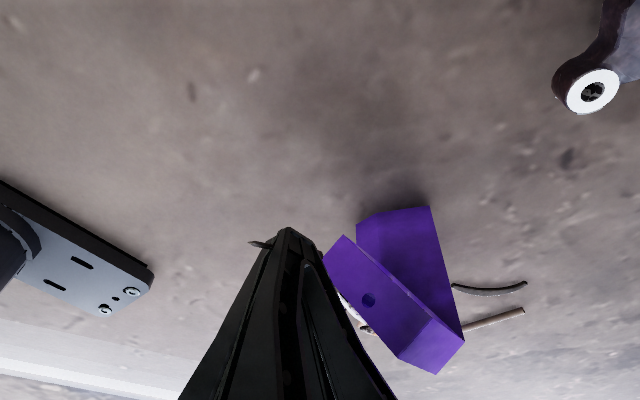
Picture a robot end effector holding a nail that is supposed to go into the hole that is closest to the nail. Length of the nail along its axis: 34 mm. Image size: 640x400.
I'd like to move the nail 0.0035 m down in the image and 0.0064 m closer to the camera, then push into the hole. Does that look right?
No. Swing the nail's rear end 12° up in the image and 9° farther from the camera, pivoting on its leading end. Then make that move, and guide it straight in.
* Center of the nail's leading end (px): [318, 256]
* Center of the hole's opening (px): [368, 300]
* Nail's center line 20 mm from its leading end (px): [280, 248]
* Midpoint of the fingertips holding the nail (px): [295, 246]
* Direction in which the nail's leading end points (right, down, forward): [0.55, 0.23, 0.81]
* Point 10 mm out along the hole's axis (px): [355, 292]
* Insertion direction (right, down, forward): [0.55, 0.47, 0.69]
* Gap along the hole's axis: 0.0304 m
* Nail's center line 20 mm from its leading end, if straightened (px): [281, 231]
